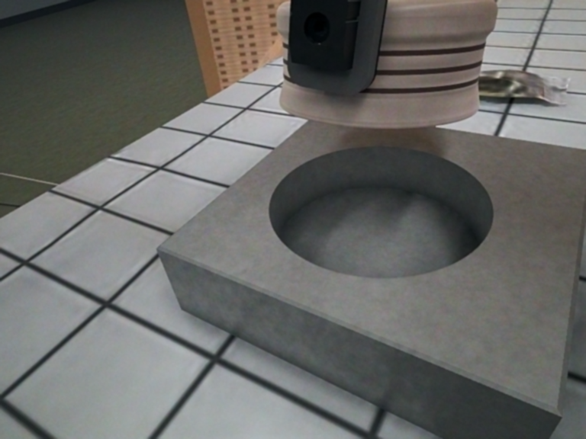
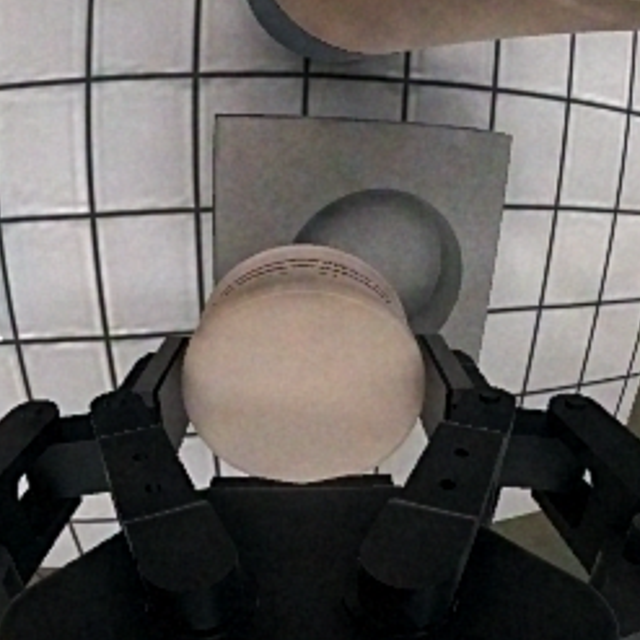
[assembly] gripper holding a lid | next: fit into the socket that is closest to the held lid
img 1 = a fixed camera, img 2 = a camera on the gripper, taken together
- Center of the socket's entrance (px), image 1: (375, 199)
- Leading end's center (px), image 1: (375, 102)
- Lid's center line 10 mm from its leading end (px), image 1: (377, 71)
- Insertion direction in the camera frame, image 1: [0.10, 0.78, 0.62]
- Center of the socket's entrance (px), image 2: (375, 284)
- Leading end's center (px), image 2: (303, 345)
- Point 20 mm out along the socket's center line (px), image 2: (395, 306)
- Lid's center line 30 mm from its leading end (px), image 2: (303, 399)
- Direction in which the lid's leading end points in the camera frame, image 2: [-0.08, -0.36, 0.93]
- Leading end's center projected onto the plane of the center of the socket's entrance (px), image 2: (293, 321)
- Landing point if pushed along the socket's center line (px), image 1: (374, 149)
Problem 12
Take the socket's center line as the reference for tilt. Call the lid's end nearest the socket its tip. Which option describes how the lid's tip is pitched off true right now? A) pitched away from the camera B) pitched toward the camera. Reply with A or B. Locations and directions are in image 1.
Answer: B
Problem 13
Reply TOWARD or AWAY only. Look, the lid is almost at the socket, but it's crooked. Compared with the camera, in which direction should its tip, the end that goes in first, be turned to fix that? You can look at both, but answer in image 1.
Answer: AWAY
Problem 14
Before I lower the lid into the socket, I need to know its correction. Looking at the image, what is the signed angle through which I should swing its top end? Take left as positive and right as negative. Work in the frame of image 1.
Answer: 3°
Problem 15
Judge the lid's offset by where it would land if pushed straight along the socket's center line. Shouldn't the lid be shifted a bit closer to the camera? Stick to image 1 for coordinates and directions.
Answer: Yes
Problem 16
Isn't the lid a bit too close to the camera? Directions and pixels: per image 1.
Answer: No
